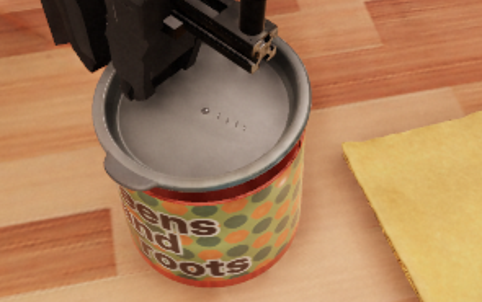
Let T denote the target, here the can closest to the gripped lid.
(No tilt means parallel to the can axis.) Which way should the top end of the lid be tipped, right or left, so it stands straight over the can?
It should be tipped right.

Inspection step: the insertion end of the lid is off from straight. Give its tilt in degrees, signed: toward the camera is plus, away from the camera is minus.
-2°

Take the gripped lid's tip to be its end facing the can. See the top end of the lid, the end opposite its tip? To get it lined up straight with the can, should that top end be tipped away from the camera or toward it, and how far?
Away from the camera, 2 degrees.
